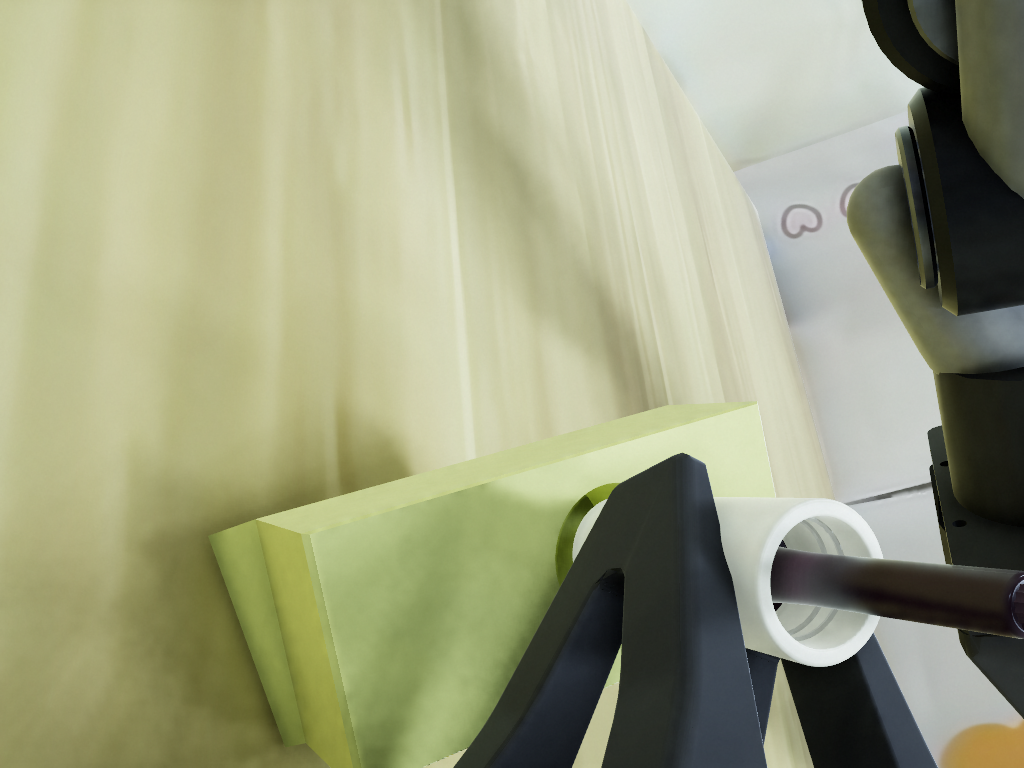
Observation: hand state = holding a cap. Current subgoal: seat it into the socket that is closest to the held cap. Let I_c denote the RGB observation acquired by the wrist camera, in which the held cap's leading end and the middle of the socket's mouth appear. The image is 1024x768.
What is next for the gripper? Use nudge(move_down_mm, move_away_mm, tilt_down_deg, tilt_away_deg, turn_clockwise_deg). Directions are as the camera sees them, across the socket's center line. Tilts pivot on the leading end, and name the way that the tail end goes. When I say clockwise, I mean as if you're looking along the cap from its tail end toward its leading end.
nudge(0.4, 0.1, 1, 5, 0)
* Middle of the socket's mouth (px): (617, 555)
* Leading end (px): (621, 552)
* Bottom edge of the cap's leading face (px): (612, 609)
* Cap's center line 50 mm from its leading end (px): (894, 592)
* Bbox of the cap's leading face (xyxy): [571, 495, 669, 610]
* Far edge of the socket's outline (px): (674, 565)
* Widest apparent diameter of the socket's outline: 146 px
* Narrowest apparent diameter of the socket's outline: 119 px
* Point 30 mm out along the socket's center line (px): (767, 583)
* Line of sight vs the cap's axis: 30.5°
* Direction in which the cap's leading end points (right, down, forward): [-0.40, 0.09, 0.91]
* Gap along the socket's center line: 1.0 mm
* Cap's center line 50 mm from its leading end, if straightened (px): (924, 608)
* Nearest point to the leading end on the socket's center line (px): (621, 555)
